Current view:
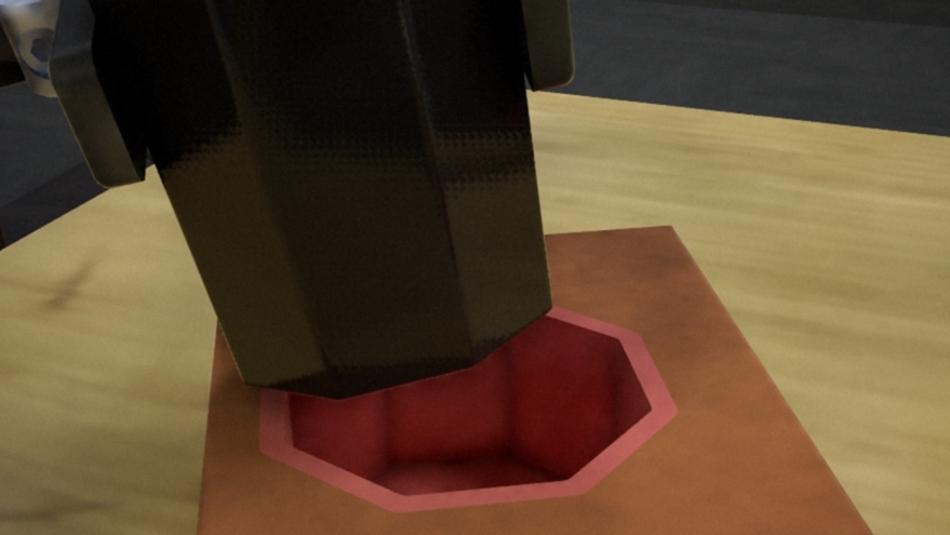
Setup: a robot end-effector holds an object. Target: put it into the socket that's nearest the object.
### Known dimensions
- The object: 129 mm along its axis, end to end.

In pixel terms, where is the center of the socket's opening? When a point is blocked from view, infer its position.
[462, 387]
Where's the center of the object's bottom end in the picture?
[396, 326]
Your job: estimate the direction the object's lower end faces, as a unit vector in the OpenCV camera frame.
[0.20, 0.91, 0.37]
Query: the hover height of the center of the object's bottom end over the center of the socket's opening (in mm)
8.1 mm
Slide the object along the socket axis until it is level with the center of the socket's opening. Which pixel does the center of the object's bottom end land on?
[399, 368]
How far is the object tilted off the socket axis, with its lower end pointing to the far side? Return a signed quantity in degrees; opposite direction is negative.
-5.9
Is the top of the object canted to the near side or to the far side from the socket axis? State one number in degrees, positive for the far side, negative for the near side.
+5.9
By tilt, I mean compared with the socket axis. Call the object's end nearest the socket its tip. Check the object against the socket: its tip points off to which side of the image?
Right
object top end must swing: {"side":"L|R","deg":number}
{"side":"R","deg":10.4}
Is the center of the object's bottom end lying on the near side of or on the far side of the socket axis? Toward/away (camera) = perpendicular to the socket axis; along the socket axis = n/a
Far side
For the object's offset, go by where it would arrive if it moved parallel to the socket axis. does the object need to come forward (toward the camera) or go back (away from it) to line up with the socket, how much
forward, 7.4 mm
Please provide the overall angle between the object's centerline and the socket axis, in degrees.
12.0 deg
